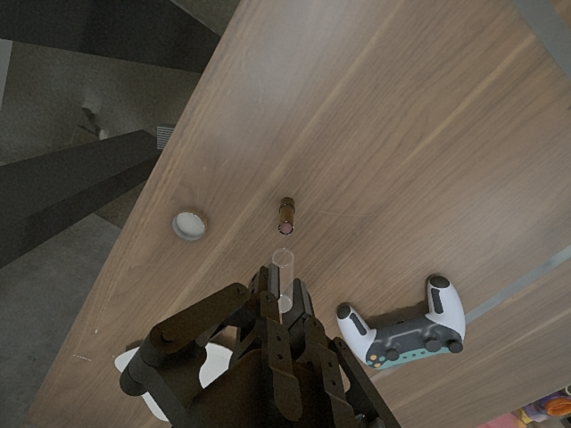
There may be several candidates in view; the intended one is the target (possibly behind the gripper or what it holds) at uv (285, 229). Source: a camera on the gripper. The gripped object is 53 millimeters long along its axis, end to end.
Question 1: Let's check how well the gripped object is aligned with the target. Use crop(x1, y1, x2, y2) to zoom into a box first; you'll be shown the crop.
crop(230, 190, 330, 290)
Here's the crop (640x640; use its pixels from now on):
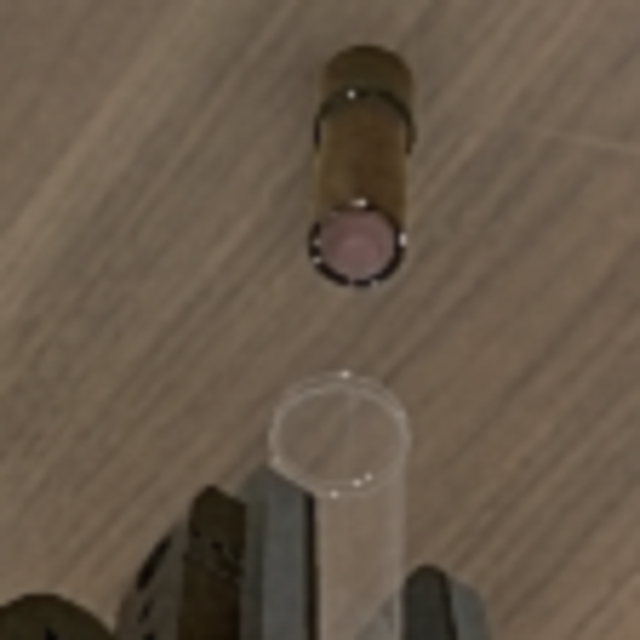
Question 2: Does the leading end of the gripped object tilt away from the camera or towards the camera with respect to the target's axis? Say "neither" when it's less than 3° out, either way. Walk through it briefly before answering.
Leading end at (340, 429)
30 mm back along its center line: (328, 584)
If it were straight, that would be at (330, 583)
The difference has a component of 0.8 px away from the camera
At about 6.7 px/mm, that's 0.8 / 6.7 = 0.1 mm
Its back end leans asin(0.1 / 30) = 0° that way
So: neither
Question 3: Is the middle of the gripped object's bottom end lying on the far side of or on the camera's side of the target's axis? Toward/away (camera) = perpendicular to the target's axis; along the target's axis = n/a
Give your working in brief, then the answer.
Leading end at (340, 429), target at (355, 256)
Gap along the axis ≈ 33.8 mm
Pushed straight on, it lands at (349, 296)
Its miss has a component of 40.0 px away from the camera
Scale that way ≈ 5.73 px/mm
Offset = 40.0 / 5.73 = 7.0 mm
So: far side
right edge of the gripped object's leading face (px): (408, 434)
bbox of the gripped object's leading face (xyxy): [272, 372, 408, 483]
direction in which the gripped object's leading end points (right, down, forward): [0.04, -0.45, 0.89]
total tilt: 0°
